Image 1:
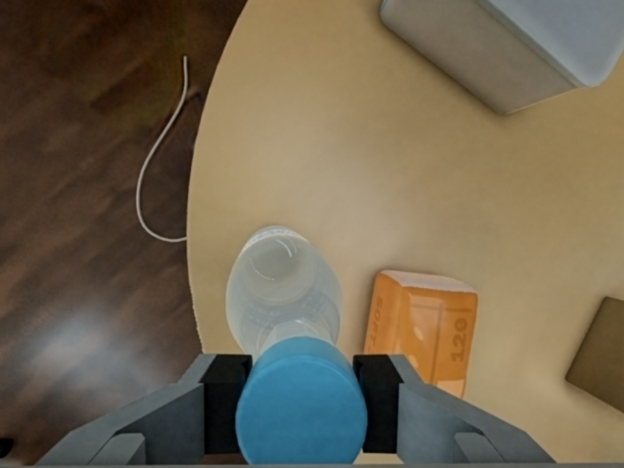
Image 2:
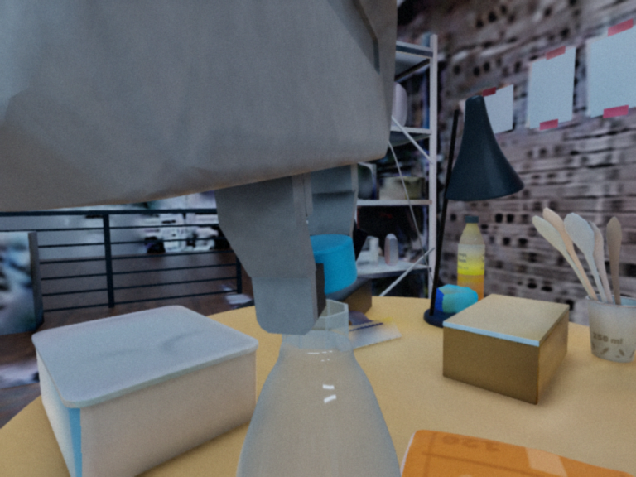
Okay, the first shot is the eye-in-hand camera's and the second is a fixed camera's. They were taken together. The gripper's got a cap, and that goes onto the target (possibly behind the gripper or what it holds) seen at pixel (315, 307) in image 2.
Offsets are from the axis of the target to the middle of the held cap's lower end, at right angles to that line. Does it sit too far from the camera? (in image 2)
No.
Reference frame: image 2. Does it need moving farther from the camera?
Yes.
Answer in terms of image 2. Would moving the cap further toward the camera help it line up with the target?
No
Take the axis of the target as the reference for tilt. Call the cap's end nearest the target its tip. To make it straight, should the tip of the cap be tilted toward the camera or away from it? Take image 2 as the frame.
The tip should be tilted 6° toward the camera.
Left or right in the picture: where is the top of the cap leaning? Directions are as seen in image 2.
Left
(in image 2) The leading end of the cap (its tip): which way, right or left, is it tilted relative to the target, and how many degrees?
Right, 8°
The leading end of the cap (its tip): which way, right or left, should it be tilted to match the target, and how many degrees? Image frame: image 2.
Left, 8°
